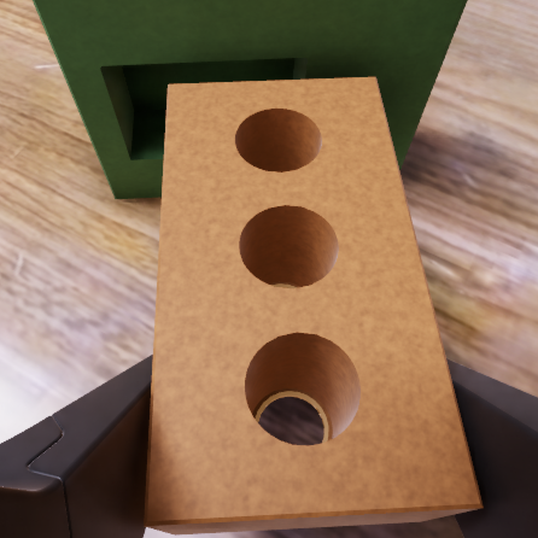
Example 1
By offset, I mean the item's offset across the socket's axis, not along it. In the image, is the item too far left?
No
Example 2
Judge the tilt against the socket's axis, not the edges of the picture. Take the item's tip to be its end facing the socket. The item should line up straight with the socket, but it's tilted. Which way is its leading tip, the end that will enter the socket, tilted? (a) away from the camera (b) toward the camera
a
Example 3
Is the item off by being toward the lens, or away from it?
Toward the lens, 3 mm.
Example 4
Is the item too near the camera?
Yes
